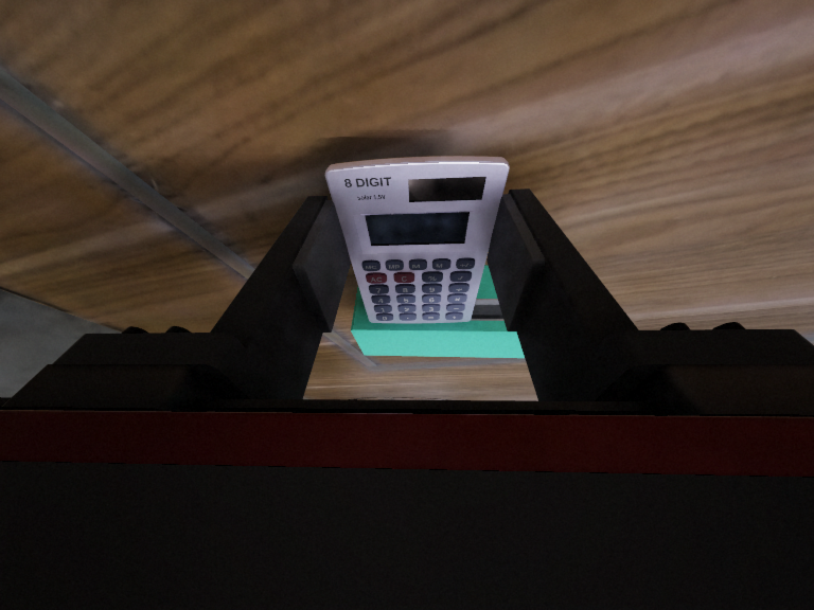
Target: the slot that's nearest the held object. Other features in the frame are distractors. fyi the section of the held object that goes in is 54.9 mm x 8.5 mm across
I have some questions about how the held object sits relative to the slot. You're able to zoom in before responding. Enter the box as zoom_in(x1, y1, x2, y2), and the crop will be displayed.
zoom_in(230, 70, 590, 430)
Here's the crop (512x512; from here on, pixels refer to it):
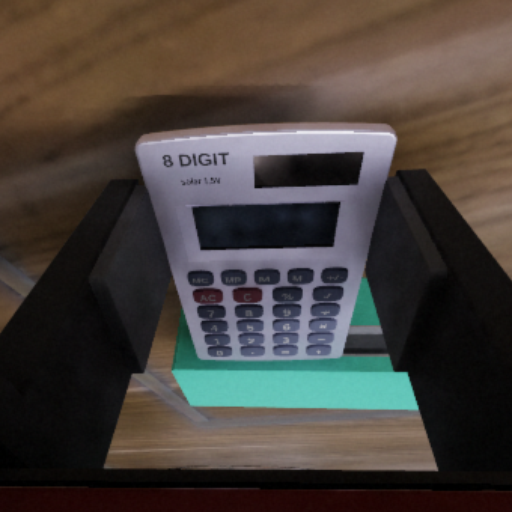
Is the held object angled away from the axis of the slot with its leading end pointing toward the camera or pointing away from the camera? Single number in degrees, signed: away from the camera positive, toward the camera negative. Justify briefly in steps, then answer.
Leading end at (269, 354)
50 mm back along its center line: (266, 258)
If it were straight, that would be at (265, 270)
The difference has a component of 12.6 px away from the camera
At about 2.75 px/mm, that's 12.6 / 2.75 = 4.6 mm
Its back end leans asin(4.6 / 50) = 5° that way, so its leading end points toward the camera
=> -5
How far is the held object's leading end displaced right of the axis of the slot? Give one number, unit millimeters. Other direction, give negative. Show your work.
Leading end at (269, 354), slot at (335, 340)
Gap along the axis ≈ 2.0 mm
Pushed straight in, it lands at (269, 356)
Its miss has a component of 64.0 px left
Scale that way ≈ 2.54 px/mm
Offset = 64.0 / 2.54 = 25.2 mm
=> -25.2
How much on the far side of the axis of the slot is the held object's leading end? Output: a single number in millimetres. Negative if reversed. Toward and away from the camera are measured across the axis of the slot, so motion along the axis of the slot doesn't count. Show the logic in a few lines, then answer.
Leading end at (269, 354), slot at (335, 340)
Gap along the axis ≈ 2.0 mm
Pushed straight in, it lands at (269, 356)
Its miss has a component of 23.9 px toward the camera
Scale that way ≈ 2.21 px/mm
Offset = 23.9 / 2.21 = 10.8 mm
=> -10.8
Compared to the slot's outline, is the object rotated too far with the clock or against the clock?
against
